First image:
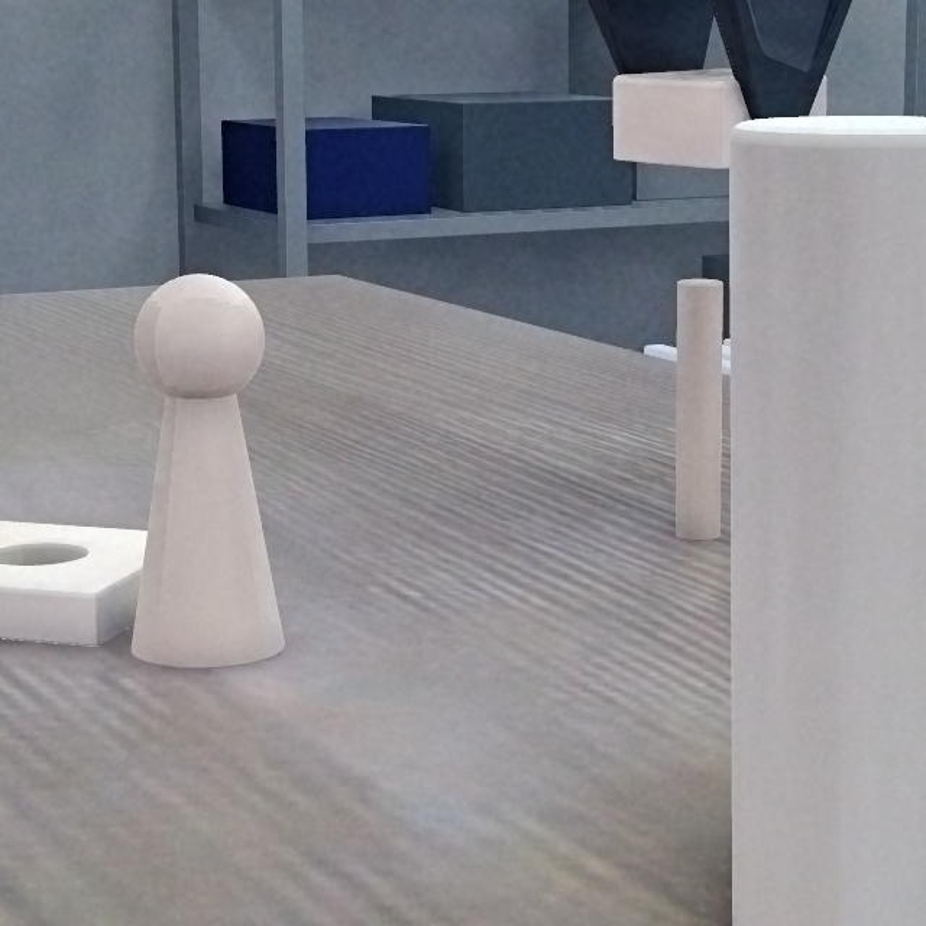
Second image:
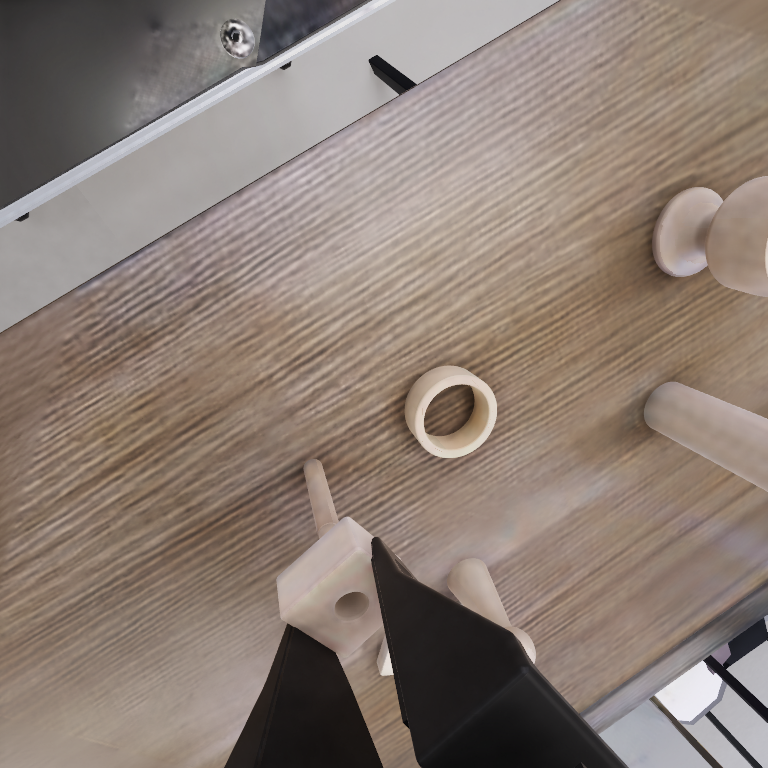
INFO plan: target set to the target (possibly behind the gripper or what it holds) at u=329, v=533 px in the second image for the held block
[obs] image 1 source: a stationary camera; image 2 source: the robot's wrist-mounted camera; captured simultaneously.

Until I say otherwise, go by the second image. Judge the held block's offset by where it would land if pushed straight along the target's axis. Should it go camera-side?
No.

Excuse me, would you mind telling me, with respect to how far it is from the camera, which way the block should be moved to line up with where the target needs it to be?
Farther from the camera

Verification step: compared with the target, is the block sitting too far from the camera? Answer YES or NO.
NO
